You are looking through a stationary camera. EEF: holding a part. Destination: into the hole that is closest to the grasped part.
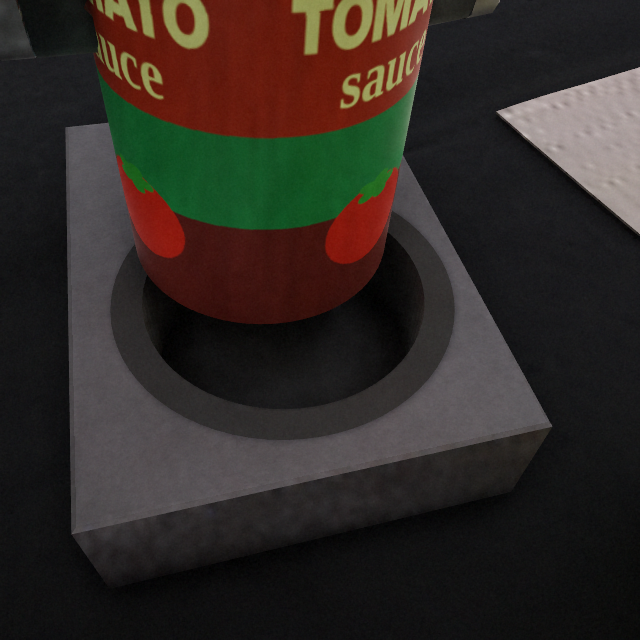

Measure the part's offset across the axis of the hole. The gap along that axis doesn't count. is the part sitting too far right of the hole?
no

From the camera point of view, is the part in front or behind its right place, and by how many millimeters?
Behind, 20 mm
